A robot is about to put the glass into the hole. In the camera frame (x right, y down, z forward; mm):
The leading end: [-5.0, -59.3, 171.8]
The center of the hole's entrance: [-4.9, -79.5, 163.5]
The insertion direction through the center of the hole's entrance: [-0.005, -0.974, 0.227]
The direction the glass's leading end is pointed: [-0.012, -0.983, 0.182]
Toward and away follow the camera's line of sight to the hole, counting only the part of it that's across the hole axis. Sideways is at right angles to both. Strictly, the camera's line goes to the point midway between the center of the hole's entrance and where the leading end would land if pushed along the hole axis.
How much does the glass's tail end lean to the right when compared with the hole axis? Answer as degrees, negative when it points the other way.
0
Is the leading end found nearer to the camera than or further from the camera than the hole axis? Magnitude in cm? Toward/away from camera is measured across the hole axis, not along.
Further, 1.27 cm
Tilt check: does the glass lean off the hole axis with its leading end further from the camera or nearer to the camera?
Nearer
